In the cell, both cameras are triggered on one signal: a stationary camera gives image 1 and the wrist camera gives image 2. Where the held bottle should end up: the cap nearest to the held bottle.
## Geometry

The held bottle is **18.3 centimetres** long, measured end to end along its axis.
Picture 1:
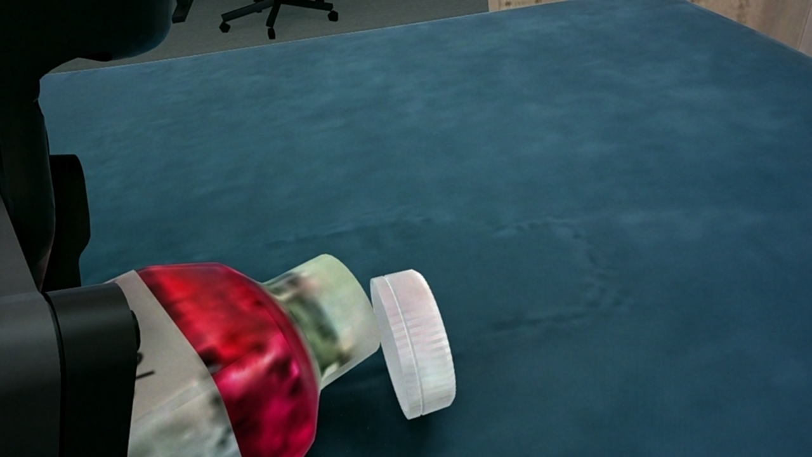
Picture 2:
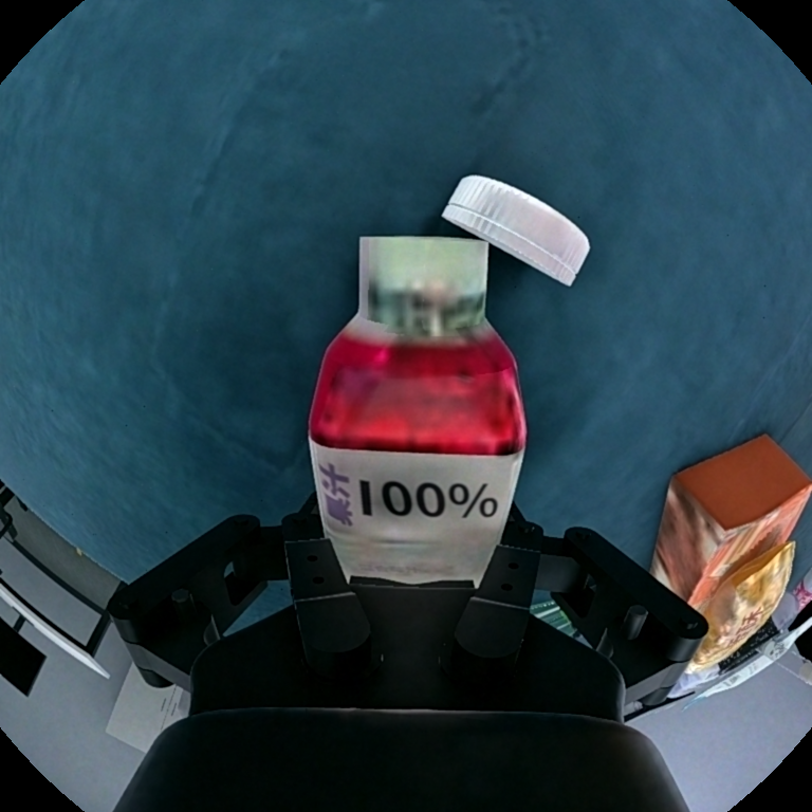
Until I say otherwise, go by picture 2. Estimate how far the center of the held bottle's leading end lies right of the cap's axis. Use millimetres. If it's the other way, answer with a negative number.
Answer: -21.0
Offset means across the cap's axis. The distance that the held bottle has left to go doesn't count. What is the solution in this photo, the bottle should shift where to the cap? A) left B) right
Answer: B
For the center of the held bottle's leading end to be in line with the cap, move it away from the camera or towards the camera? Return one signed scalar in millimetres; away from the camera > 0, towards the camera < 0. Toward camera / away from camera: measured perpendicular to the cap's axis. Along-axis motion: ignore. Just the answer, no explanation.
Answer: 4.1
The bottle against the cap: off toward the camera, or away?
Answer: toward the camera
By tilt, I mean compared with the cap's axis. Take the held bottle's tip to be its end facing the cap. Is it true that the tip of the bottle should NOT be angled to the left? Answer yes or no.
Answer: yes
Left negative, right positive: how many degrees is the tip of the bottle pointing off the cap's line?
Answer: -24°
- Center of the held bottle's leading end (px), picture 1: (347, 303)
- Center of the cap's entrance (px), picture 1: (389, 347)
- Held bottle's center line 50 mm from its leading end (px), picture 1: (190, 394)
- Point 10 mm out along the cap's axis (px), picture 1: (354, 357)
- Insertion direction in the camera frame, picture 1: [0.96, -0.23, 0.17]
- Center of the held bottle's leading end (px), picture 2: (424, 236)
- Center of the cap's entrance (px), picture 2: (507, 248)
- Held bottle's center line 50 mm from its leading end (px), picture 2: (417, 404)
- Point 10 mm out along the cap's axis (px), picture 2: (490, 279)
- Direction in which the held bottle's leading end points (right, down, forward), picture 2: [0.02, -0.87, -0.49]
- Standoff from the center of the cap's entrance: 7.6 mm
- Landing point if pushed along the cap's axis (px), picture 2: (437, 211)
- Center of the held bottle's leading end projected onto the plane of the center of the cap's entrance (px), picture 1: (371, 297)
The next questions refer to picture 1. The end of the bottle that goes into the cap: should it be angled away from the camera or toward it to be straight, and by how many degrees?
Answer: Toward the camera, 18°
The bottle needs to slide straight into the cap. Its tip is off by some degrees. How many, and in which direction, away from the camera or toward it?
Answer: 18 degrees, away from the camera.
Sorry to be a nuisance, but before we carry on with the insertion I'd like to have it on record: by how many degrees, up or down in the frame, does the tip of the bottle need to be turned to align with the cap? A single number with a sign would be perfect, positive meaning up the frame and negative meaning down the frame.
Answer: -15°
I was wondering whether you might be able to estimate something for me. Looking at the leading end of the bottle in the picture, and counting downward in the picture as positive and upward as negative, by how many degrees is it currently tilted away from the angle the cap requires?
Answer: -15°
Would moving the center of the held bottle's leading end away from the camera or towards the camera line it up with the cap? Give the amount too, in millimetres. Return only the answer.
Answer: Towards, 14.9 mm
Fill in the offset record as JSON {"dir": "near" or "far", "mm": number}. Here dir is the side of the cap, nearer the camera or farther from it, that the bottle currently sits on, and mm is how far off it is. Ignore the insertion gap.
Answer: {"dir": "far", "mm": 14.9}
